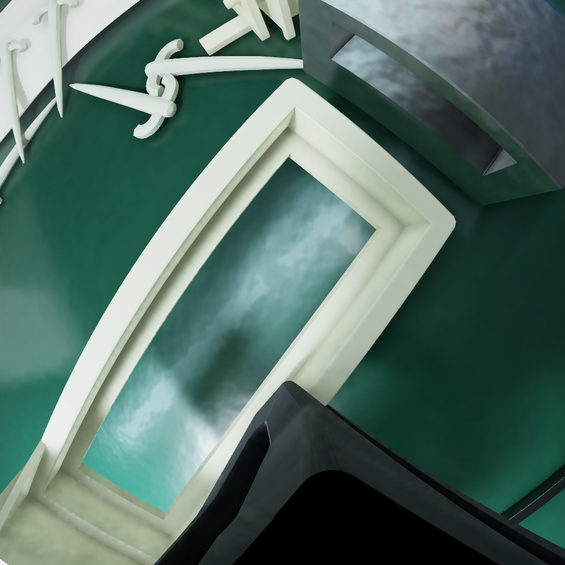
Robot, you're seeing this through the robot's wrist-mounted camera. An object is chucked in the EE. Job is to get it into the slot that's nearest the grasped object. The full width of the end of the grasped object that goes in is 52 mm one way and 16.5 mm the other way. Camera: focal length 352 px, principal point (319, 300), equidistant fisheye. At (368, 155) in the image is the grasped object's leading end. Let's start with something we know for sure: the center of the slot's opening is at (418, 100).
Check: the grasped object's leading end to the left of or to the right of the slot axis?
left
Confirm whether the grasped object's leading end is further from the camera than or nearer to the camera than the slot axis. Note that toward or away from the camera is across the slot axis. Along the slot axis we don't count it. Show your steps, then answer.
Leading end at (368, 155), slot at (418, 100)
Gap along the axis ≈ 19.2 mm
Pushed straight in, it lands at (412, 102)
Its miss has a component of 5.7 px further from the camera
Scale that way ≈ 1.78 px/mm
Offset = 5.7 / 1.78 = 3.2 mm
=> further
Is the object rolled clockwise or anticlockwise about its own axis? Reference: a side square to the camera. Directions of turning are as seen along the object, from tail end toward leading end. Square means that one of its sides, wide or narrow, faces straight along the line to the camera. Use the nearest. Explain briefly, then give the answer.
Across its leading end, its midline runs from (287, 89) to (441, 222)
Square to the camera, that would run from (285, 95) to (447, 221)
So it's rolled about 7° clockwise
=> clockwise
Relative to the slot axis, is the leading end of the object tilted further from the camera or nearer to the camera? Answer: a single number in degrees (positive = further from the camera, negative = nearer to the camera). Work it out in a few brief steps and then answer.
If it were straight, the object would be seen about 73° from end-on
It's seen about 65° from end-on
Its tail end leans 73 - 65 = 8° nearer to the camera, so its leading end points further from the camera
=> 8
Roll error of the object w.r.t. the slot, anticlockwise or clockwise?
clockwise
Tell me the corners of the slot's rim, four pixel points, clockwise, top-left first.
(332, 21), (517, 162), (483, 176), (329, 58)
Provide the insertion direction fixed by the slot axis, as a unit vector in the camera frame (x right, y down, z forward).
[0.61, -0.79, -0.12]
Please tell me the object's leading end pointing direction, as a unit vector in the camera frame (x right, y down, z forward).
[0.60, -0.80, 0.03]
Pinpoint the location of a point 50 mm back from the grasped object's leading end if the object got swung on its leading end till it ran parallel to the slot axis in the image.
(246, 316)
